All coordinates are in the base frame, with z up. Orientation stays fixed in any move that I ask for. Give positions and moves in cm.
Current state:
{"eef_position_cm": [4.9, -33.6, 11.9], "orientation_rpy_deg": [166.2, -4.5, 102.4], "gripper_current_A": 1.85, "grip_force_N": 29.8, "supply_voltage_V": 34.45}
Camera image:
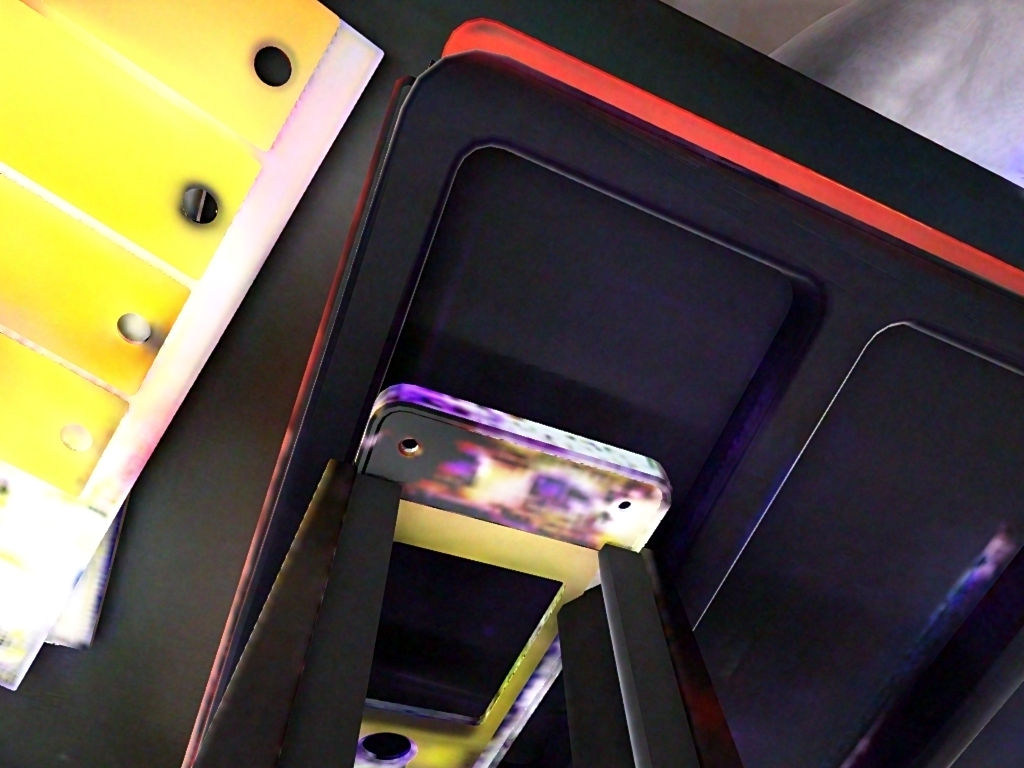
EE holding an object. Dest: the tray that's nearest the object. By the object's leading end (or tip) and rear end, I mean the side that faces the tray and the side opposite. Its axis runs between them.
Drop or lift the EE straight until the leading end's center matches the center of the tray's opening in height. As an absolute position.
[4.9, -33.6, 10.8]

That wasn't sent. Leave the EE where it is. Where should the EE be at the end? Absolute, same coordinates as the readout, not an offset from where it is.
[4.9, -33.6, 11.9]
